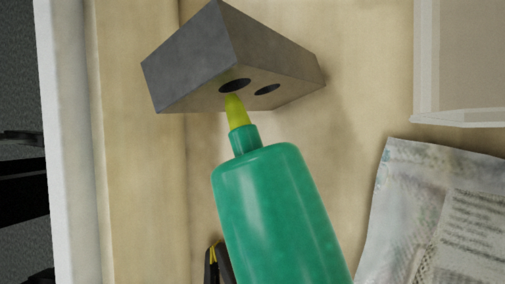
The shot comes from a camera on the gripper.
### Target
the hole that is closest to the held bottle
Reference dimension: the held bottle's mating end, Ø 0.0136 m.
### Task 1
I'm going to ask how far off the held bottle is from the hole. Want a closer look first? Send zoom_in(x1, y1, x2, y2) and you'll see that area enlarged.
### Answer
zoom_in(140, 50, 290, 200)
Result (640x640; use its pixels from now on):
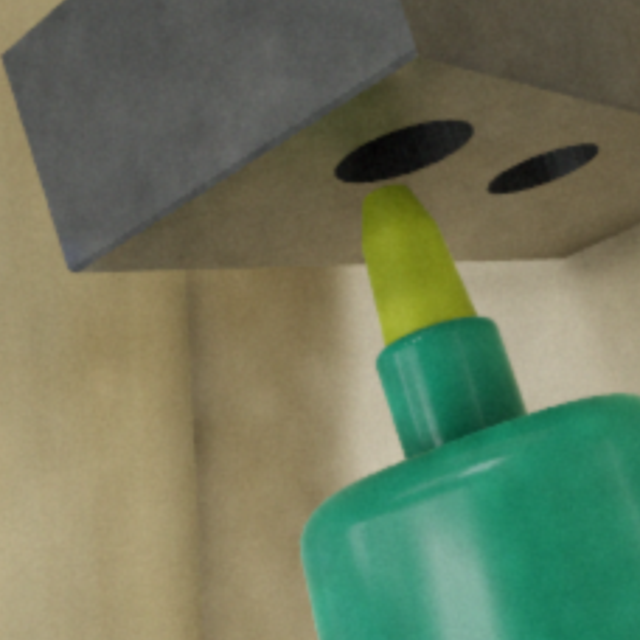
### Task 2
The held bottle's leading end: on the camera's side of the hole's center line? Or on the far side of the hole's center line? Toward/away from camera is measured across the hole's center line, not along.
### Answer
far side
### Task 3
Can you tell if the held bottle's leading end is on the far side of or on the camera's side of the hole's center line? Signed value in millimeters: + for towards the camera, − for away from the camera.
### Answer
-5
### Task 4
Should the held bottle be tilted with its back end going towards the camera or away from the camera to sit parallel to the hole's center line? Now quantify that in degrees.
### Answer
away, 4°
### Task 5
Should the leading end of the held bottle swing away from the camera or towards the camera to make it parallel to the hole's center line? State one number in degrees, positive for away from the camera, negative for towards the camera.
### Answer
-4
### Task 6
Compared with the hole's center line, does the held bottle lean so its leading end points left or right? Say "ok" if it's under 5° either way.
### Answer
ok
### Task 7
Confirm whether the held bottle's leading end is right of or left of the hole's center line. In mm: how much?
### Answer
left, 3 mm
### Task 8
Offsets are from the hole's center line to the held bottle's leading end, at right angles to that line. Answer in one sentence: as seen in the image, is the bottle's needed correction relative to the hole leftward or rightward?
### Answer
Its needed correction is rightward.
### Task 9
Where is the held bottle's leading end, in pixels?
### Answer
(385, 193)
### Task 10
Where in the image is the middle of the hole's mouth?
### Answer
(404, 152)
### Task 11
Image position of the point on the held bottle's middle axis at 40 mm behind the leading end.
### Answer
(504, 550)
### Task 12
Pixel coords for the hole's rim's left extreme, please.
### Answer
(335, 176)
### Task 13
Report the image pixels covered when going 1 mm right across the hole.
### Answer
9.7
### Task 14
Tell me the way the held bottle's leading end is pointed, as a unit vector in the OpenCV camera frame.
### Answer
[-0.32, -0.94, 0.14]
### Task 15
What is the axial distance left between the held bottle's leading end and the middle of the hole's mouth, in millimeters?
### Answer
2 mm
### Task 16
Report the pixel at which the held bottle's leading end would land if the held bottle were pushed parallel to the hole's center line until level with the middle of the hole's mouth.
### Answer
(379, 176)
